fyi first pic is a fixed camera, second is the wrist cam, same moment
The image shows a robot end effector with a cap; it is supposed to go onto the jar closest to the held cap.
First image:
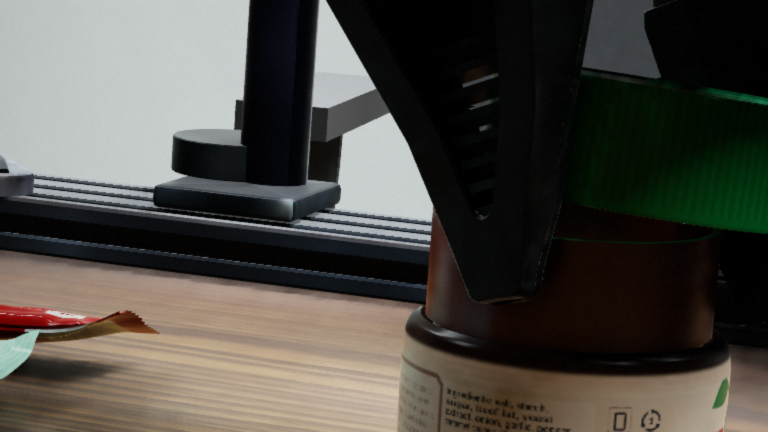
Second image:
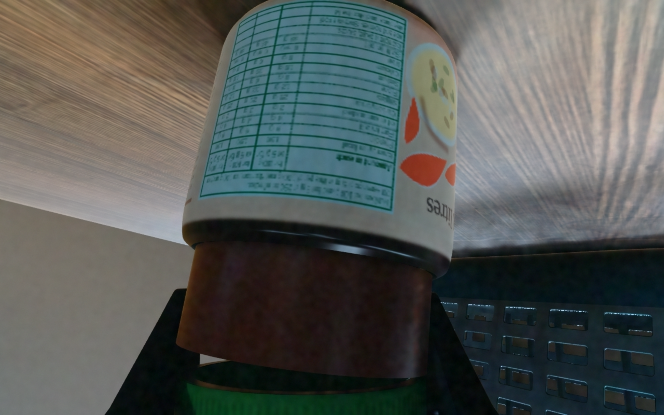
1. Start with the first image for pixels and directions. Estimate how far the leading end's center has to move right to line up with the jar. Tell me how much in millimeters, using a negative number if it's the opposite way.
-13.1

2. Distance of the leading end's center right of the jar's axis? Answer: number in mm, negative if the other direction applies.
13.1

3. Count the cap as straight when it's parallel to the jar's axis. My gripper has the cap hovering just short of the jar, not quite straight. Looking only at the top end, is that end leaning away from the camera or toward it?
Away from the camera.

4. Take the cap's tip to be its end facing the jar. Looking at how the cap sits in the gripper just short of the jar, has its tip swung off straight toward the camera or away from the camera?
Its tip has swung 4° toward the camera.

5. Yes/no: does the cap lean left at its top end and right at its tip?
no

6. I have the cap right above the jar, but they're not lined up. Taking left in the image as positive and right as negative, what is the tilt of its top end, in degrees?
-5°

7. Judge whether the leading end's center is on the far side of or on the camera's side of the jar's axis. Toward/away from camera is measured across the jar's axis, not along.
camera's side
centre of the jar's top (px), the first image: x=576, y=218
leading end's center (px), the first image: x=643, y=203
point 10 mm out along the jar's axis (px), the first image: x=580, y=169
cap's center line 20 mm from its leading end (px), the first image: x=661, y=104
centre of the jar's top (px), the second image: x=302, y=354
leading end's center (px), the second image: x=303, y=369
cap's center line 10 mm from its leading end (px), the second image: x=302, y=408
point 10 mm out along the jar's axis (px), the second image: x=296, y=398
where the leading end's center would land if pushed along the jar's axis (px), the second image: x=306, y=347
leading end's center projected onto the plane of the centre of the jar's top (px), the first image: x=641, y=233

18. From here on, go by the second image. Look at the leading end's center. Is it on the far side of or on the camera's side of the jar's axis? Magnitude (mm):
far side, 18.9 mm

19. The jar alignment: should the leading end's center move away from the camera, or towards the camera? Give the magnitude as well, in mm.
towards, 18.9 mm
